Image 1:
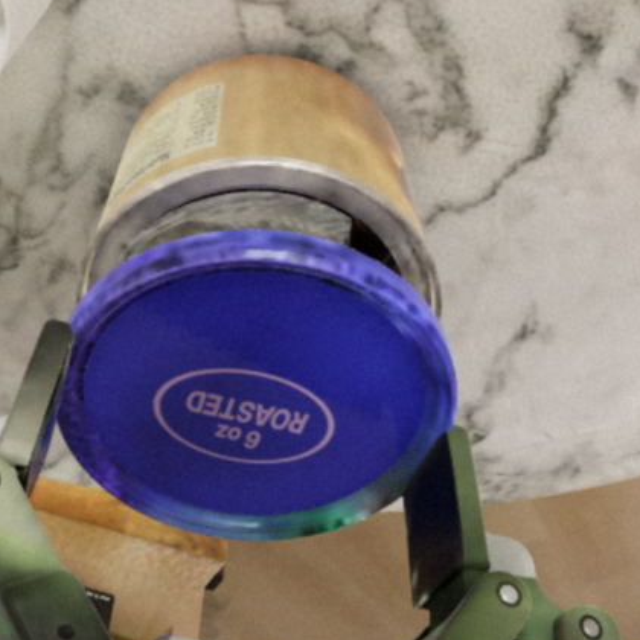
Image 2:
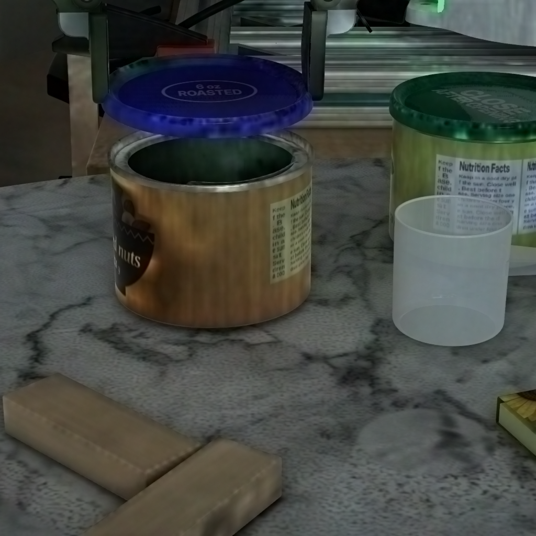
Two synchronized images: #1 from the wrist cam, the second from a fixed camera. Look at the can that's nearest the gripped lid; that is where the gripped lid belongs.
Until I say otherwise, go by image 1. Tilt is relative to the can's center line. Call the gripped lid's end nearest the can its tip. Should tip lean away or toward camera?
toward
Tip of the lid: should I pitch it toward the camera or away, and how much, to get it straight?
Toward, 3°
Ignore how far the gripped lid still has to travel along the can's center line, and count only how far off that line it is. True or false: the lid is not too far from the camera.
False
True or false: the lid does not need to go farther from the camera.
True
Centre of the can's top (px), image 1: [258, 324]
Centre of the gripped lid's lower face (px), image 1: [253, 398]
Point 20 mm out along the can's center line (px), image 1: [255, 386]
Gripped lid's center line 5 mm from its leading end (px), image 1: [252, 415]
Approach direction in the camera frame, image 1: [0.09, -0.55, 0.83]
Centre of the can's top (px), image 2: [211, 150]
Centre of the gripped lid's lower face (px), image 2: [207, 102]
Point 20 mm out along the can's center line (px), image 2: [210, 104]
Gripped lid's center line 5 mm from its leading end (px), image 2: [207, 90]
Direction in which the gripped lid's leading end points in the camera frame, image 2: [-0.02, 0.90, 0.43]
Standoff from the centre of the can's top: 20 mm
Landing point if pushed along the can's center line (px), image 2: [208, 147]
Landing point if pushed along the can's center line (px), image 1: [256, 338]
